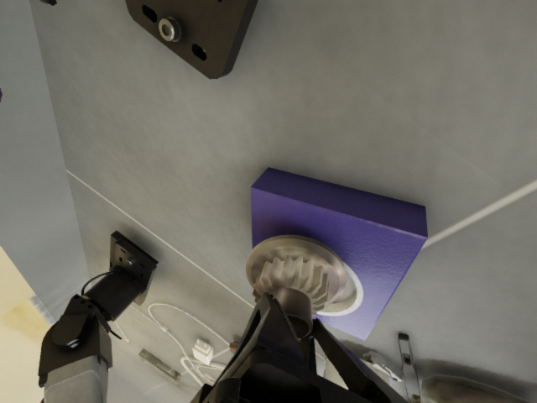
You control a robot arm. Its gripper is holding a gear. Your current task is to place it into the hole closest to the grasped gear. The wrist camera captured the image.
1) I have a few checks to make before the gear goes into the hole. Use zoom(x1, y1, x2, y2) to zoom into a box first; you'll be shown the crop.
zoom(180, 90, 420, 330)
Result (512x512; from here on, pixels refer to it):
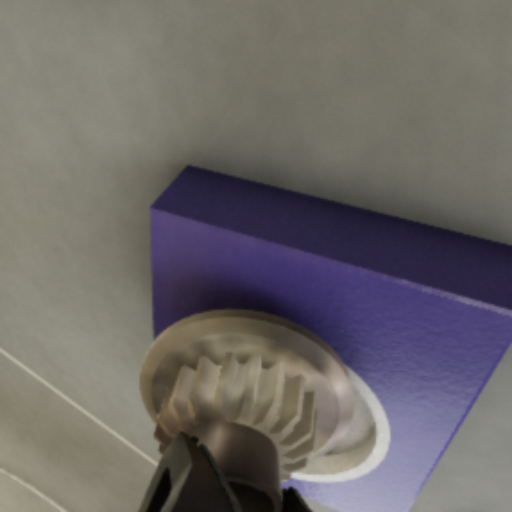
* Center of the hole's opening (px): x=276, y=411
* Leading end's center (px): x=244, y=389
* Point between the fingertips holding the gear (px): x=227, y=473
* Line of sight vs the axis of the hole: 55°
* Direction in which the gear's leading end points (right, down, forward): [0.19, -0.54, 0.82]
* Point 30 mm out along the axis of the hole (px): x=253, y=474
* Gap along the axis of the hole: 13 mm
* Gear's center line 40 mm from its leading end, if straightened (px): x=202, y=484
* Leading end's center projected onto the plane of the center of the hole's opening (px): x=255, y=363
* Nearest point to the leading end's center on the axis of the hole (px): x=266, y=437

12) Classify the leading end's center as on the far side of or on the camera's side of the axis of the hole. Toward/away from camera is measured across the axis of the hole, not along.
Camera's side

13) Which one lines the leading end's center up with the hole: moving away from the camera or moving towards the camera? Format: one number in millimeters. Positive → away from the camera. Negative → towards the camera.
+23

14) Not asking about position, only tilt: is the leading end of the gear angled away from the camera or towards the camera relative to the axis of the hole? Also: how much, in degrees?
Away, 6°

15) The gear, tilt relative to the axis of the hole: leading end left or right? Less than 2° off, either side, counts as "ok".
Left

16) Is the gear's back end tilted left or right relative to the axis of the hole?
Right
